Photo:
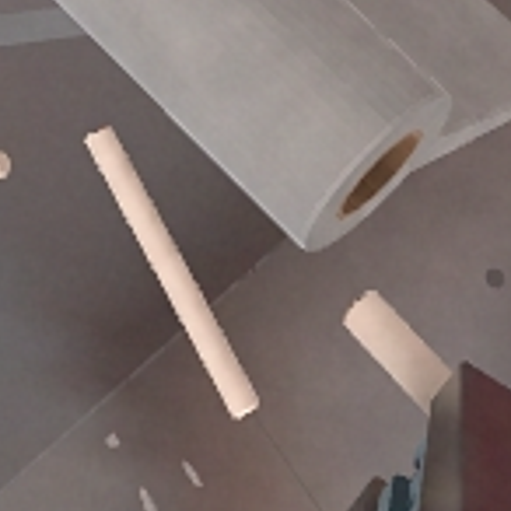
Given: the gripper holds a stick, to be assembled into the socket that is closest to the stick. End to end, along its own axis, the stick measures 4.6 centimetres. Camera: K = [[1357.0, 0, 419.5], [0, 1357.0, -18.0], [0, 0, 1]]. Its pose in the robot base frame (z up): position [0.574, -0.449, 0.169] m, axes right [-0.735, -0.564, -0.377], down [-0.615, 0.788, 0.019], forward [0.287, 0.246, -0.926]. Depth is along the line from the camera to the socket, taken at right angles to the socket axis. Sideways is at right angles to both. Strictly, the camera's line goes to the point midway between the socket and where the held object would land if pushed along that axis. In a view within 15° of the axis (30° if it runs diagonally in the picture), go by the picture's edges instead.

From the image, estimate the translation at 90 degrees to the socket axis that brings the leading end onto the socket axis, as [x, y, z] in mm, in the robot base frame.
[-0.3, -9.8, -2.6]

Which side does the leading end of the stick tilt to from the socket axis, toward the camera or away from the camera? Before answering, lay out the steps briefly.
If it were straight, the stick would be seen about 81° from end-on
It's seen about 73° from end-on
Its rear end leans 81 - 73 = 8° toward the camera, so its leading end points away from the camera
Final answer: Away

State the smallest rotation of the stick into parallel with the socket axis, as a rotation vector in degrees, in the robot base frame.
[0, -8, -2]

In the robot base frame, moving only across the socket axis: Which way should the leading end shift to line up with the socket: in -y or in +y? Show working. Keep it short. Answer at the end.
Move down in the image ≈ -10.0 mm, along [0.03, 0.91, 0.42]
Move away from the camera ≈ -1.8 mm, along [0.01, 0.42, -0.91]
y: -10.0 × 0.91 + -1.8 × 0.42 = -9.9 mm
Final answer: -y

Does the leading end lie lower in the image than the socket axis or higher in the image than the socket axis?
Lower

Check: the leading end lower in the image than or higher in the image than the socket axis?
Lower

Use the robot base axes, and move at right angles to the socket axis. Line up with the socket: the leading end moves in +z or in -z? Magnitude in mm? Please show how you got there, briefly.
Move down in the image ≈ -10.0 mm, along [0.03, 0.91, 0.42]
Move away from the camera ≈ -1.8 mm, along [0.01, 0.42, -0.91]
z: -10.0 × 0.42 + -1.8 × -0.91 = -2.6 mm
Final answer: -z, 2.6 mm

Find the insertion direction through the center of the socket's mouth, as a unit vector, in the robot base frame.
[1.00, -0.03, 0.00]

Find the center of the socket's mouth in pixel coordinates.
(380,174)

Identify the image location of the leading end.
(357,304)

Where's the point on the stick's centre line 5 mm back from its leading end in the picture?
(393,343)

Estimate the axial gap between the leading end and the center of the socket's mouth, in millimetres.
6.5 mm

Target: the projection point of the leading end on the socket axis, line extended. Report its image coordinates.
(430,222)

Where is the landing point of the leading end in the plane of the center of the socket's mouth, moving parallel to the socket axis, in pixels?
(308,255)
